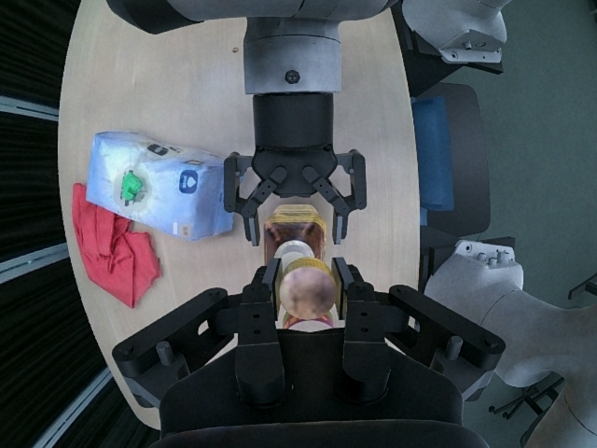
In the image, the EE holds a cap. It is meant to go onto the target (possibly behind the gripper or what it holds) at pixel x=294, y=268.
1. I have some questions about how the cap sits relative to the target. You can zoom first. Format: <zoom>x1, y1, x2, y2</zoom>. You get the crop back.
<zoom>230, 220, 350, 340</zoom>
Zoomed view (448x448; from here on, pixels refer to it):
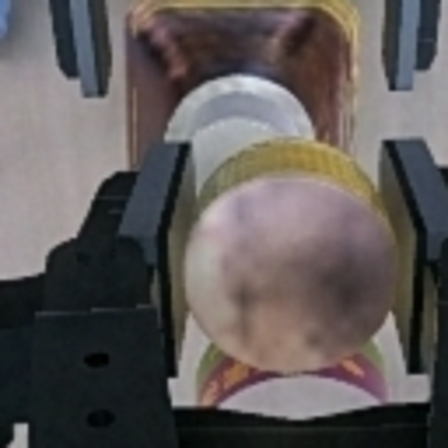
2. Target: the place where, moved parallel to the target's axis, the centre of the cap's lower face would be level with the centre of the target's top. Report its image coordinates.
(282, 179)
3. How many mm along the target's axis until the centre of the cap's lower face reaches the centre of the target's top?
27.3 mm
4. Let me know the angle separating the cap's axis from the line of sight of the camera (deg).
17°
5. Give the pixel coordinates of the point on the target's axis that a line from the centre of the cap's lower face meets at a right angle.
(237, 235)
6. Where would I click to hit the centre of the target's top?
(238, 181)
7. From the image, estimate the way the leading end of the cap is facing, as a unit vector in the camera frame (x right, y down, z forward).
[0.02, -0.06, 1.00]
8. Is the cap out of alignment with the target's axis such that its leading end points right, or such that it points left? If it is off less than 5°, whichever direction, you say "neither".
neither
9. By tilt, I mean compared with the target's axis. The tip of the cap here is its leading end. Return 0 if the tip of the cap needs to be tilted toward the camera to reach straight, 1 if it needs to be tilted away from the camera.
0
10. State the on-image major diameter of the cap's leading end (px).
196 px
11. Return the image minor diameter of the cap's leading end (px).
185 px
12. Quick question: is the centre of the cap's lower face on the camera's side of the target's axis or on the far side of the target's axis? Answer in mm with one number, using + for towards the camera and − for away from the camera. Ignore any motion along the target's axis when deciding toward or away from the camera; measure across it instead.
0.2
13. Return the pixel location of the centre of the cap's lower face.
(288, 232)
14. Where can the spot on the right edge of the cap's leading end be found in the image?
(386, 228)
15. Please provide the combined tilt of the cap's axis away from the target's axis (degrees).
6°
